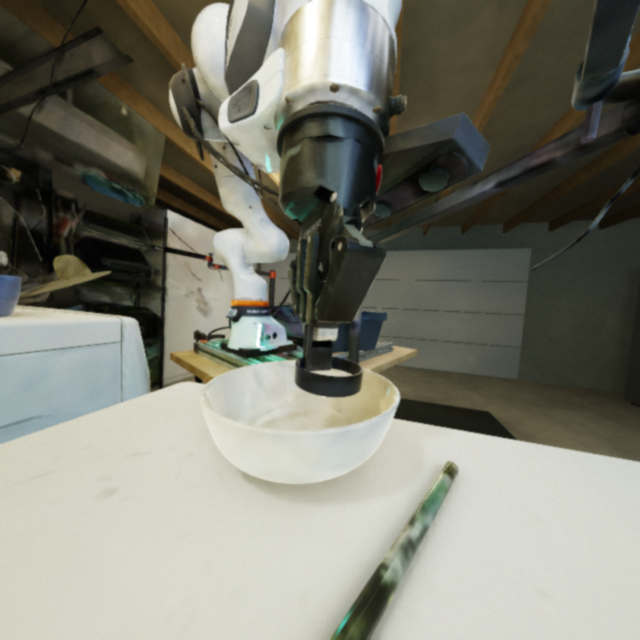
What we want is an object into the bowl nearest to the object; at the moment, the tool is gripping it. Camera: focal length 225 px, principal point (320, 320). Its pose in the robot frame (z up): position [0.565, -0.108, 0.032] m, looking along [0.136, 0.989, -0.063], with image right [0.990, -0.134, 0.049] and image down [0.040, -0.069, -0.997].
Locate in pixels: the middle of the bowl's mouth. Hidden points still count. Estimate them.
(302, 382)
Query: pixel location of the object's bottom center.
(327, 382)
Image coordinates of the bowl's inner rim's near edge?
(291, 432)
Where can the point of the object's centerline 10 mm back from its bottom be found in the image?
(329, 370)
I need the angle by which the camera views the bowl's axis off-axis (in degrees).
71
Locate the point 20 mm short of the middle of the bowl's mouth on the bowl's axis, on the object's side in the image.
(303, 357)
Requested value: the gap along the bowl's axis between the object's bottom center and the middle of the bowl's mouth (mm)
2.0
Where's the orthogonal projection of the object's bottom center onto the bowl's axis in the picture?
(302, 380)
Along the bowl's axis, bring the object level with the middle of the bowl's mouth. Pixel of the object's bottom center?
(327, 385)
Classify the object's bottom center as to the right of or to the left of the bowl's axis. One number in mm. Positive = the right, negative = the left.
19.3
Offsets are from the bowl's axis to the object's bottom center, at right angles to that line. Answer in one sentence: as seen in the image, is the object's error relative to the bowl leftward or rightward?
Its error is rightward.
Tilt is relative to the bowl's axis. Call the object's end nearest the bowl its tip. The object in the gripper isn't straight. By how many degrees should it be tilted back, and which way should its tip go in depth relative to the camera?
2°, tip toward the camera
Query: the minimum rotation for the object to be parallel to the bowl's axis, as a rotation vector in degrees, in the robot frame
[-3, -3, 0]
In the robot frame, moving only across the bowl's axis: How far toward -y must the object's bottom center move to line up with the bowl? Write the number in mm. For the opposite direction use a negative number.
-5.7
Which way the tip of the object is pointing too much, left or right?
It points too much to the left.
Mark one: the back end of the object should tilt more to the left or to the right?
left
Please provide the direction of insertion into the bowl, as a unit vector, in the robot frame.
[0.00, 0.00, -1.00]
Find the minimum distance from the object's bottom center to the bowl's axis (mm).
19.5
